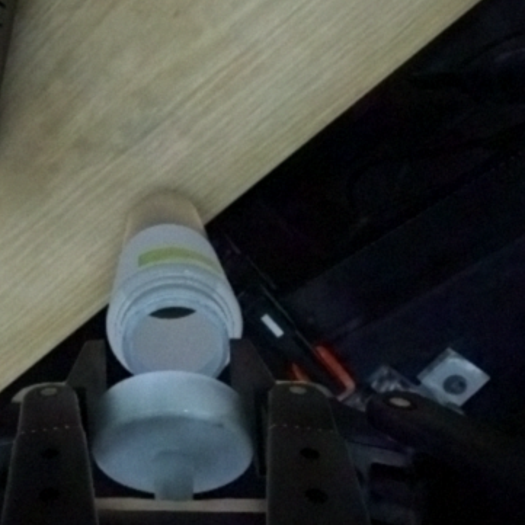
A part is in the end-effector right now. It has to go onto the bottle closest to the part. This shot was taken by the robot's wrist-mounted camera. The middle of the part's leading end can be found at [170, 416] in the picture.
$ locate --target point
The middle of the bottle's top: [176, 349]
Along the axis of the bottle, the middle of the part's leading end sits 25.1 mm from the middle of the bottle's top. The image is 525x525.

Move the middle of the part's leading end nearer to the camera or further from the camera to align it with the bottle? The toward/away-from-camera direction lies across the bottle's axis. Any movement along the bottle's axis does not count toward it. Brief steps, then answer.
Leading end at [170, 416], bottle at [176, 349]
Gap along the axis ≈ 25.1 mm
Pushed straight on, it lands at [167, 361]
Its miss has a component of 11.8 px further from the camera
Scale that way ≈ 2.76 px/mm
Offset = 11.8 / 2.76 = 4.3 mm
=> nearer
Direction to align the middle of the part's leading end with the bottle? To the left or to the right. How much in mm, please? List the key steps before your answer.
Leading end at [170, 416], bottle at [176, 349]
Gap along the axis ≈ 25.1 mm
Pushed straight on, it lands at [167, 361]
Its miss has a component of 9.9 px to the left
Scale that way ≈ 3.09 px/mm
Offset = 9.9 / 3.09 = 3.2 mm
=> right, 3.2 mm
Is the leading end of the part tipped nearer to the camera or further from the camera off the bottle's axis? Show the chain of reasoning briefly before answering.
If it were straight, the part would be seen about 40° from end-on
It's seen about 59° from end-on
Its tail end leans 59 - 40 = 19° further from the camera, so its leading end points nearer to the camera
=> nearer
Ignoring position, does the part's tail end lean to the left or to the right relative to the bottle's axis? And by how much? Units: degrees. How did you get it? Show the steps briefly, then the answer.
Leading end at [170, 416]
10 mm back along its center line: [172, 455]
If it were straight, that would be at [172, 446]
The difference has a component of 1.1 px to the left
At about 4.08 px/mm, that's 1.1 / 4.08 = 0.3 mm
Its tail end leans asin(0.3 / 10) = 2° that way, so its leading end points to the right
=> left, 2 degrees
